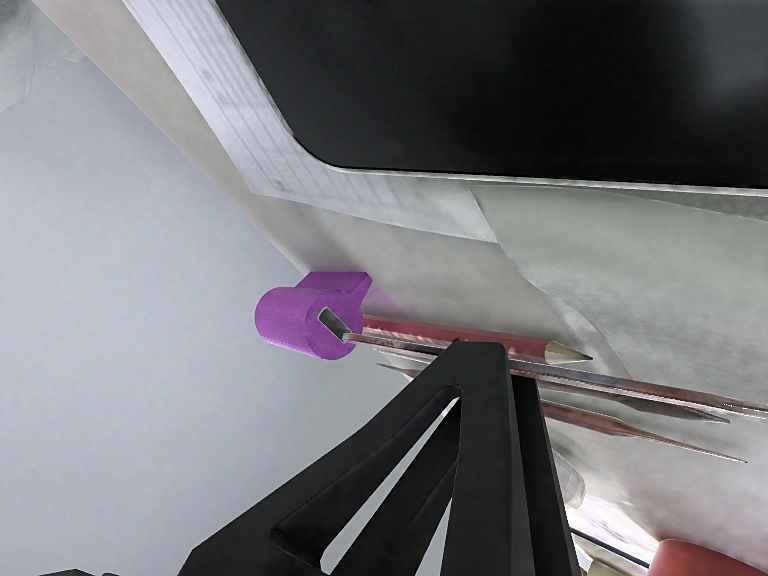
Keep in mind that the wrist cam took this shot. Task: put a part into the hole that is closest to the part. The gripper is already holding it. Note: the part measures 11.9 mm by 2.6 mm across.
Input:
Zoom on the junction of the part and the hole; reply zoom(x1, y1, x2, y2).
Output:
zoom(270, 250, 440, 420)
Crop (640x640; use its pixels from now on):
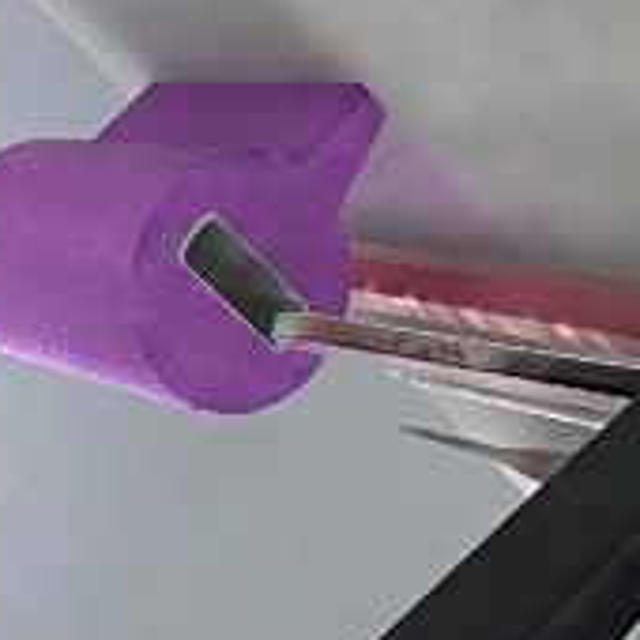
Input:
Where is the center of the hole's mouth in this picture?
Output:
(245, 283)
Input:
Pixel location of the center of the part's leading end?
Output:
(286, 330)
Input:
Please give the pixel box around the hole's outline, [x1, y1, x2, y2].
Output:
[178, 213, 308, 351]
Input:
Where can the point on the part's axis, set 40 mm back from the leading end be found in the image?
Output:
(624, 390)
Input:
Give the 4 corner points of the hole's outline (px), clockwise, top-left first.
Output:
(211, 213), (308, 307), (278, 351), (178, 257)
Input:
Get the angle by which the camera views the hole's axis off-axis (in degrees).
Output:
33.0°
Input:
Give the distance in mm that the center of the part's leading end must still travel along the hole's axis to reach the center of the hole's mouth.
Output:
2 mm
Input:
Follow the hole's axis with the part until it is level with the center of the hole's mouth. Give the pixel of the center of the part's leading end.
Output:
(272, 327)
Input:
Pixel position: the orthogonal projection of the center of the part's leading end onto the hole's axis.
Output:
(259, 285)
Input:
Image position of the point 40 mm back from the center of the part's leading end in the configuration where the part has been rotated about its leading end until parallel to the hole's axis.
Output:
(583, 394)
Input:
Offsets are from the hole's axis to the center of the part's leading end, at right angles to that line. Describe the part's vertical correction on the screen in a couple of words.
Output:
Move it up
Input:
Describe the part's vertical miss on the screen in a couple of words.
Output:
Too far down
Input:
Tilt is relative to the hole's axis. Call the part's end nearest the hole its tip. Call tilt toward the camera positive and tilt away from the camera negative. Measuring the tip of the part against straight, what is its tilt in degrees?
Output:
+6.5°
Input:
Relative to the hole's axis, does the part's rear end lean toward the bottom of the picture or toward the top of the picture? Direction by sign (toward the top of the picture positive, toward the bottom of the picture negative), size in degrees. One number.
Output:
1.2
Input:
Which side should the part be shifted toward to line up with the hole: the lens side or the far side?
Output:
the lens side
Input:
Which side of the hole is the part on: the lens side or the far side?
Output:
the far side
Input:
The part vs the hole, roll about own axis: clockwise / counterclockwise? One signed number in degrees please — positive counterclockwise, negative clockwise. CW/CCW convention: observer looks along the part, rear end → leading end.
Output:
21.6
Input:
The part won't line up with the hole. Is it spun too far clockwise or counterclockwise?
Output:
It's spun 21.6° too far counterclockwise.
